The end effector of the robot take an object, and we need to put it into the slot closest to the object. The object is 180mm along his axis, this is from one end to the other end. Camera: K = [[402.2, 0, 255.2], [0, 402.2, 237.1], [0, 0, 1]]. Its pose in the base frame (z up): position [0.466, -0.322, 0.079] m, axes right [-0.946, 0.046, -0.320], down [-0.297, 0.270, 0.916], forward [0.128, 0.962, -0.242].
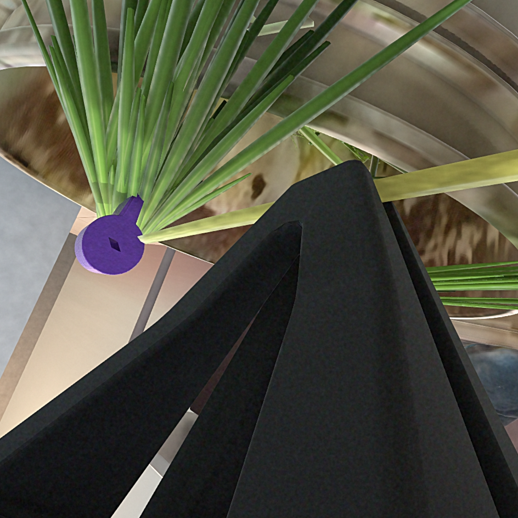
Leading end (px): [140, 240]
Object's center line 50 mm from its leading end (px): [222, 225]
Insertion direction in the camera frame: [-0.48, 0.06, 0.87]
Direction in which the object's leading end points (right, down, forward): [-0.63, 0.08, 0.77]
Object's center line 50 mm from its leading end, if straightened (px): [190, 228]
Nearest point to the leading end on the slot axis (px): [131, 240]
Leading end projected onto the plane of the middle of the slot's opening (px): [122, 244]

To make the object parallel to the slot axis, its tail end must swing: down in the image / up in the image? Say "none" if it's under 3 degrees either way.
none

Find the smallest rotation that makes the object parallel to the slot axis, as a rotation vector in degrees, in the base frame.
[-4, 3, 9]

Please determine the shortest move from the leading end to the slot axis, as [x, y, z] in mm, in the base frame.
[2.4, -1.6, 1.2]

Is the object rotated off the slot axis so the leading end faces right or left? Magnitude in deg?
Left, 10 degrees

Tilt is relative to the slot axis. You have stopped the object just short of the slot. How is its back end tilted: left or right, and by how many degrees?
Right, 10°

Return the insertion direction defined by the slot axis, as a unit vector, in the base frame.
[0.55, 0.83, 0.00]

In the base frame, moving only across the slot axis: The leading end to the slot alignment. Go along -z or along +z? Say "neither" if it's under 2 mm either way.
neither

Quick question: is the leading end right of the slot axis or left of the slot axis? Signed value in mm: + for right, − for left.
3

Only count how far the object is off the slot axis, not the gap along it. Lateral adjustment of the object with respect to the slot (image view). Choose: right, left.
Left
